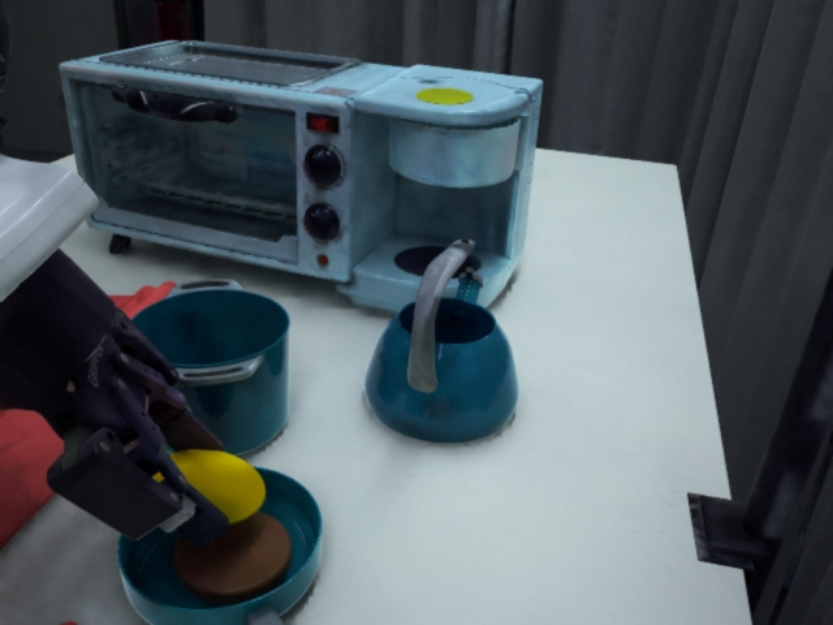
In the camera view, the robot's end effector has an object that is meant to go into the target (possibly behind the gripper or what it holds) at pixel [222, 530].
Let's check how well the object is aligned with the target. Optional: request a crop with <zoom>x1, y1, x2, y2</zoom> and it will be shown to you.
<zoom>10, 265, 370, 625</zoom>
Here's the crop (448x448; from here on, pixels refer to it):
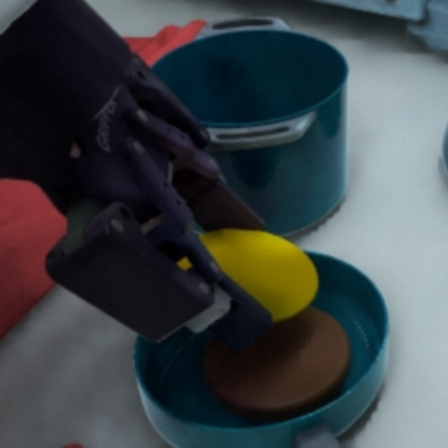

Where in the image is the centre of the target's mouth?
(264, 330)

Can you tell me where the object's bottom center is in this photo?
(245, 276)

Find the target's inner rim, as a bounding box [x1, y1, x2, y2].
[138, 252, 384, 428]

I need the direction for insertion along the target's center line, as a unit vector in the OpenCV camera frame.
[-0.05, 0.88, 0.47]

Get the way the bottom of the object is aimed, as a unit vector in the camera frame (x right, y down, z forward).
[-0.29, 0.88, 0.38]

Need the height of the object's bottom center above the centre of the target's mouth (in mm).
18

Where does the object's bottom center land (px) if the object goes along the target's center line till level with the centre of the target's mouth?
(249, 305)

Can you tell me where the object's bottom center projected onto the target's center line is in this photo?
(261, 300)

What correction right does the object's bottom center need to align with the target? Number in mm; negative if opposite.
6

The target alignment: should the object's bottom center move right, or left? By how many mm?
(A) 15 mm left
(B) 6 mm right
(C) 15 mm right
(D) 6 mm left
B

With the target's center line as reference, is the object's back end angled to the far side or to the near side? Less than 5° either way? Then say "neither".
neither

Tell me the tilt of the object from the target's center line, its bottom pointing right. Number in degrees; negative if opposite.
-15

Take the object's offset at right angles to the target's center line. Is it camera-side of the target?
No.

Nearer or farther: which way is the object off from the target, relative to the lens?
Farther

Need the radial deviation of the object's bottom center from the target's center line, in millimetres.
19
